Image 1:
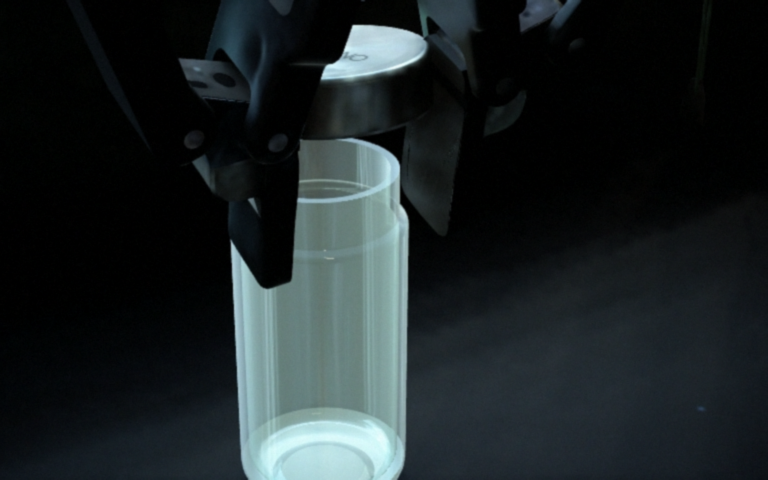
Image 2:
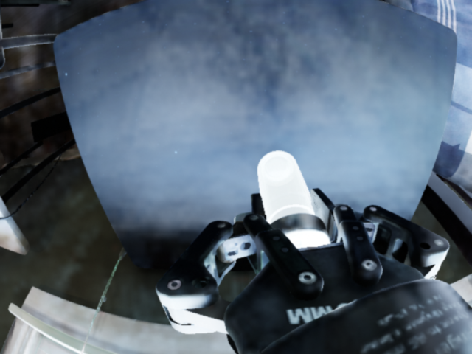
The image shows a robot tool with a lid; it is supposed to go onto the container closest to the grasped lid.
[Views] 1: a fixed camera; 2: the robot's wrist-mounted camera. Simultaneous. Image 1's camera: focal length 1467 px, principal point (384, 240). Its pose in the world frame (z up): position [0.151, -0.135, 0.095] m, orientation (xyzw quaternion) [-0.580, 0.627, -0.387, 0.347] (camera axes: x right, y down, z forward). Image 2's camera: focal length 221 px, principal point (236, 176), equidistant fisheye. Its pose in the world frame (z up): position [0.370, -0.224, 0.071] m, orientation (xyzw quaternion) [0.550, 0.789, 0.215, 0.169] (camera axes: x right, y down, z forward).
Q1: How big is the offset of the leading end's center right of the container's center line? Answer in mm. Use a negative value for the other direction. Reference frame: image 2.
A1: 0
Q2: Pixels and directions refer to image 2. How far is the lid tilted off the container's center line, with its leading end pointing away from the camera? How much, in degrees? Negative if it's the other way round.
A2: -6.0
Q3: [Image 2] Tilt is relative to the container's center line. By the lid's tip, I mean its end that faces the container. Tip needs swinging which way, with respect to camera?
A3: Away from the camera.
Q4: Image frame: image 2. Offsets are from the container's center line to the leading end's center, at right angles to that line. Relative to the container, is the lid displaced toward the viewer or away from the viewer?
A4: Toward the viewer
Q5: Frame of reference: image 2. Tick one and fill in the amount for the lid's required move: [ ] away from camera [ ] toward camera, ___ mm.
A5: Away from camera, 6 mm
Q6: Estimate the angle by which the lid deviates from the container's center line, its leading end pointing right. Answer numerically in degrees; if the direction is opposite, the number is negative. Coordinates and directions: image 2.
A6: -0.6
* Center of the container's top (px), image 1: (318, 167)
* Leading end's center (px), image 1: (337, 107)
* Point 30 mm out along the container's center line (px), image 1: (317, 46)
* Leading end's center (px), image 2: (293, 234)
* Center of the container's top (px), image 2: (291, 224)
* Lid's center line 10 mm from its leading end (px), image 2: (296, 246)
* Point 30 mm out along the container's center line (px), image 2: (298, 255)
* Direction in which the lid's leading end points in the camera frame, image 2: [-0.01, -0.60, 0.80]
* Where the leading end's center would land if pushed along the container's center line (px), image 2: (290, 218)
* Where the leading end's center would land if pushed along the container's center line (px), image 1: (337, 175)
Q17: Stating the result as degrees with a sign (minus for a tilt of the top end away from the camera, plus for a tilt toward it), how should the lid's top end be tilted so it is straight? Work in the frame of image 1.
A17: +4.2°
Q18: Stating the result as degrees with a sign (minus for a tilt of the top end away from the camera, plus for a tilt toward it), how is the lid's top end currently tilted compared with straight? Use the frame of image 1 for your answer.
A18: -4.2°
